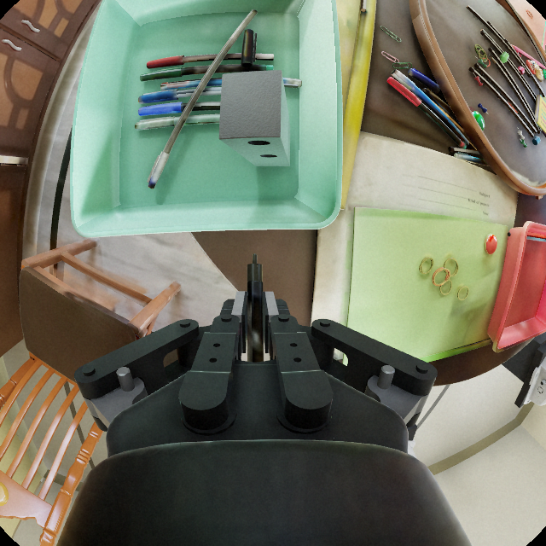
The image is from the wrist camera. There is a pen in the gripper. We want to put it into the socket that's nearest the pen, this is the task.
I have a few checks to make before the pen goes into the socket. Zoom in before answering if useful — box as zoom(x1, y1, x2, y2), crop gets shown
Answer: zoom(140, 100, 370, 330)
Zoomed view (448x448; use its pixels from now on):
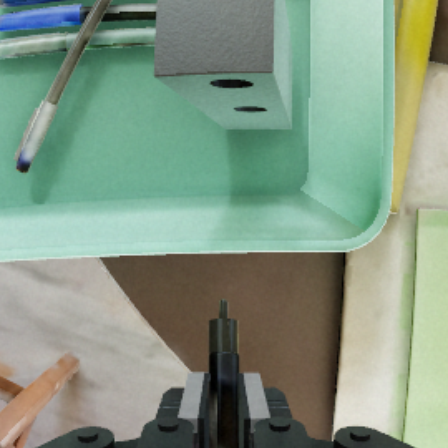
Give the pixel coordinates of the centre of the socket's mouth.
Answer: [231, 83]
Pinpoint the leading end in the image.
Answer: [223, 298]
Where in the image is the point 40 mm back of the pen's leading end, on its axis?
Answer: [223, 423]
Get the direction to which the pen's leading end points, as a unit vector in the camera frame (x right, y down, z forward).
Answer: [-0.01, -0.99, 0.15]
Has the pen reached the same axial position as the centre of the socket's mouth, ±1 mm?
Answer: no
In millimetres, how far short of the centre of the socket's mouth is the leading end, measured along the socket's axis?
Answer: 68.3 mm
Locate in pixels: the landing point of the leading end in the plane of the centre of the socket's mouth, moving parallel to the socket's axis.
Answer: [226, 86]
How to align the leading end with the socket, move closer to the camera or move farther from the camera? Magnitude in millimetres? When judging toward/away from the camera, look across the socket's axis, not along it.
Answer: Can't tell exactly from this view: probably between 8.0 mm closer and 2.0 mm farther. A closer look or another angle would help.
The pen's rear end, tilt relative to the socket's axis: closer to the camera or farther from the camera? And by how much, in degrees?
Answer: closer, 24.8°
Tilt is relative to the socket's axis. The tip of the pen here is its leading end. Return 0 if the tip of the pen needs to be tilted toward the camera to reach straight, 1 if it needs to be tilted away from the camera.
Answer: 0
